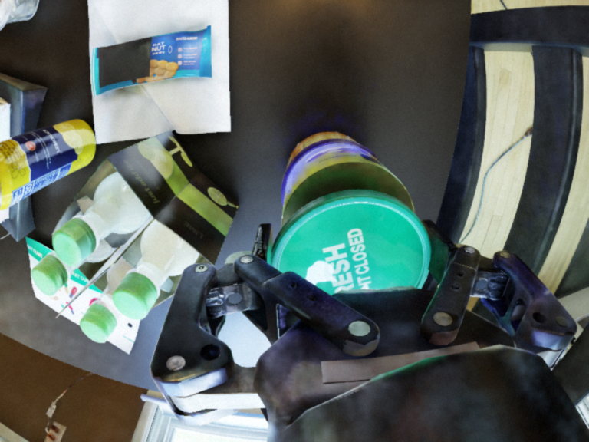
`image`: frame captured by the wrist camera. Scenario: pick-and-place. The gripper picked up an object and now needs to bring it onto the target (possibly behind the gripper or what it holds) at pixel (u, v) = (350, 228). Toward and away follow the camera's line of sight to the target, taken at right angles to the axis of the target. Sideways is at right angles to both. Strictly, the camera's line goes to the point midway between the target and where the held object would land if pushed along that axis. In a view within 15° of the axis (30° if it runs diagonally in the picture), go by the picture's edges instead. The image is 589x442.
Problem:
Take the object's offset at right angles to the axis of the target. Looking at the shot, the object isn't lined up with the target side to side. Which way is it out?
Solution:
Left
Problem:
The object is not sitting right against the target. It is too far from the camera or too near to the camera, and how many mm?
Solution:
Too far from the camera, by 7.7 mm.
